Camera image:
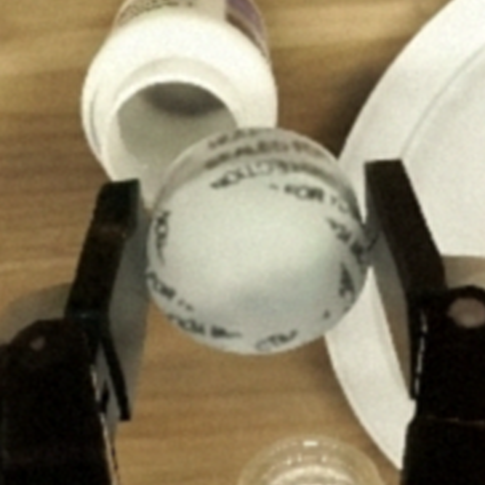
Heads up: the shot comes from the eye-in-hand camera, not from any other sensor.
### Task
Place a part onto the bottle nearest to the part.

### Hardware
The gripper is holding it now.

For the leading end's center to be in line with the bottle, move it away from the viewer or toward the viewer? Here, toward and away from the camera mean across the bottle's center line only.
Toward
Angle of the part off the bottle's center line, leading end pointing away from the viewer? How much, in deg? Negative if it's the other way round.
-5
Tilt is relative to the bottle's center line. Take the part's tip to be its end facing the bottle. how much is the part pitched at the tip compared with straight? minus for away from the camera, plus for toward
+5°
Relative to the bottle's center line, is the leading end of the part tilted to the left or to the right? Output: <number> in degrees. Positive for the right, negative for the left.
0
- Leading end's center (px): (254, 213)
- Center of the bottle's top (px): (173, 145)
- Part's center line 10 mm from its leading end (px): (256, 244)
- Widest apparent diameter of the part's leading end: 203 px
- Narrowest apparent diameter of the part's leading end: 173 px
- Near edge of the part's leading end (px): (259, 121)
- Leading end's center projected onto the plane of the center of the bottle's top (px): (251, 174)
